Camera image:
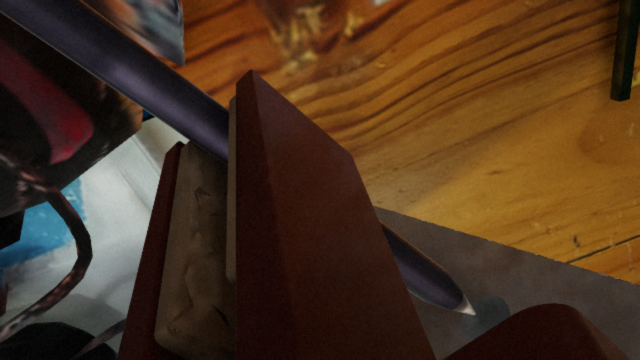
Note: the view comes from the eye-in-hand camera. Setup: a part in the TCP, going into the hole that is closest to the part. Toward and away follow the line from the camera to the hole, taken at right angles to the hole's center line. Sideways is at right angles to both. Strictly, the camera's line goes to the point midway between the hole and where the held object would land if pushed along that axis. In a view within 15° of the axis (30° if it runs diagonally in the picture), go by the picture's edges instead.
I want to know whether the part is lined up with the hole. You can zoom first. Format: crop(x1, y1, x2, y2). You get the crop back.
crop(390, 210, 540, 360)
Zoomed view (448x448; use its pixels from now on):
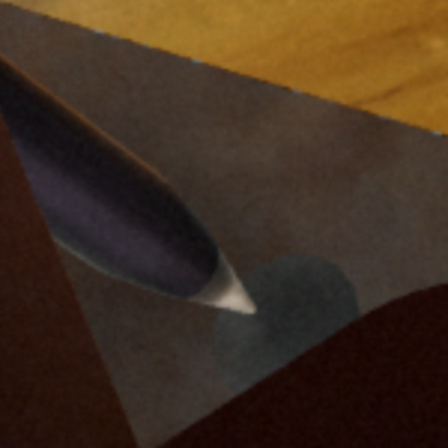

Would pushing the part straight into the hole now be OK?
Not yet. Swing the part's tail end 2.2° toward the top of the picture and 3.7° further from the camera, pivoting on its leading end. Move the part 0.2 cm nearer to the camera. Then slide it straight in.

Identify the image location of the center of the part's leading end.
(250, 308)

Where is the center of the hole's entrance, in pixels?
(284, 329)

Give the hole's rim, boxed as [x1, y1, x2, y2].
[213, 254, 358, 407]

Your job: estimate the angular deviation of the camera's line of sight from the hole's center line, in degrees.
40.3

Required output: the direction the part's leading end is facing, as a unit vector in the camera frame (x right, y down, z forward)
[0.68, 0.50, 0.54]

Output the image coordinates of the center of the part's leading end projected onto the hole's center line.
(268, 316)

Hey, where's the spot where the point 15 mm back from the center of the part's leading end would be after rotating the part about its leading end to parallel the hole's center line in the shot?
(135, 216)
